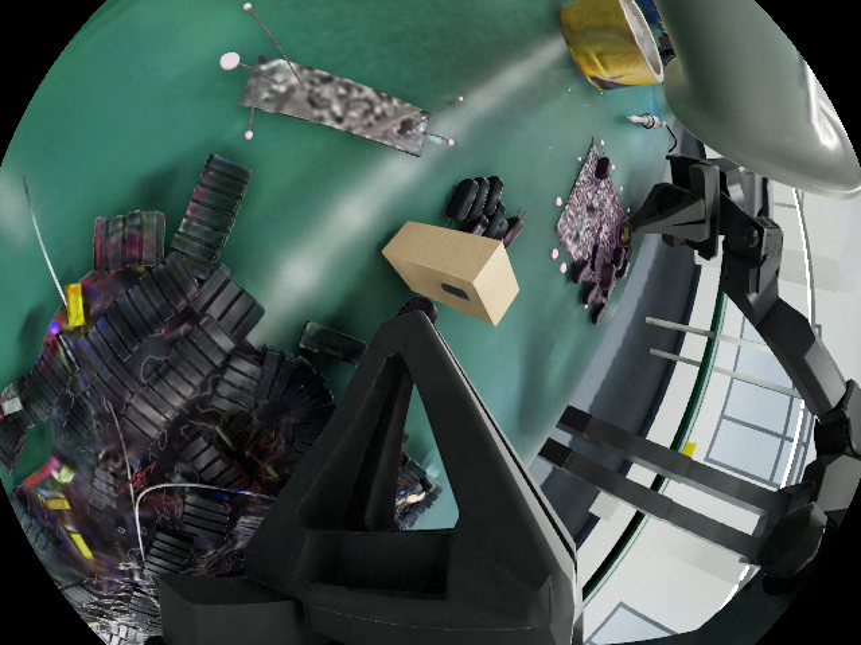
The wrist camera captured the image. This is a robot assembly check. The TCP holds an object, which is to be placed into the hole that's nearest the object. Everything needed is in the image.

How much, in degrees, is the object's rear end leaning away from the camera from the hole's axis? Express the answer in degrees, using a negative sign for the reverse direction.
0
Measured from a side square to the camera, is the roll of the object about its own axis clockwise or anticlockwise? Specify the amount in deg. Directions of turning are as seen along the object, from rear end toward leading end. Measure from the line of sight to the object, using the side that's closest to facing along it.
Anticlockwise, 34°
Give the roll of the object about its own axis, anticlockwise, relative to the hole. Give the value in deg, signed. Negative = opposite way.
-8
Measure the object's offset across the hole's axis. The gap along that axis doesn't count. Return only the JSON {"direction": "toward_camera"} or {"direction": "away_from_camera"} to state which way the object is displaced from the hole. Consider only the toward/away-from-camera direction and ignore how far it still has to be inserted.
{"direction": "toward_camera"}
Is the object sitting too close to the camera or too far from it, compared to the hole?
Too close
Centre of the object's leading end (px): (428, 300)
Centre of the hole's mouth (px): (453, 290)
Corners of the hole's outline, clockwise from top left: (437, 280), (464, 290), (470, 301), (444, 291)
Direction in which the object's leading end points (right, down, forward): [0.58, -0.79, 0.21]
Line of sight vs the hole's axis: 71°
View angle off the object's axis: 75°
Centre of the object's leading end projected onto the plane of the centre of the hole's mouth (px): (444, 280)
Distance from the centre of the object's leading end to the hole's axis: 5 mm
